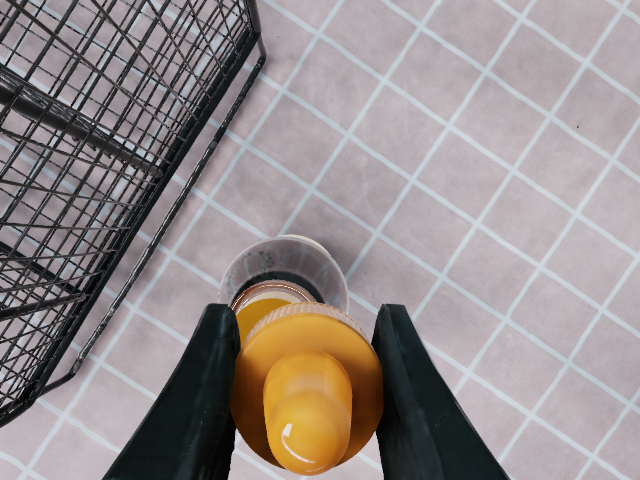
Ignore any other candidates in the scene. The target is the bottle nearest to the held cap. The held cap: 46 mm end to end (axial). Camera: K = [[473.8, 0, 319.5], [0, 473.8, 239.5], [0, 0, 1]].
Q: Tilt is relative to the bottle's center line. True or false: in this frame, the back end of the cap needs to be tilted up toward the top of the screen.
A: False

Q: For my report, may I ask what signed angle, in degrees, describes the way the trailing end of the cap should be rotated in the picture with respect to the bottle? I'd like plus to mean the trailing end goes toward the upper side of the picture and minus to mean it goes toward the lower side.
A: -5°

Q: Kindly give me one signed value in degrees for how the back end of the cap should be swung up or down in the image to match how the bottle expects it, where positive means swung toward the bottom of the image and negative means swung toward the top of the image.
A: +5°

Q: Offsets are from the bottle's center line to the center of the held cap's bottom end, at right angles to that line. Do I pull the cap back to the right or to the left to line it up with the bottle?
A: left
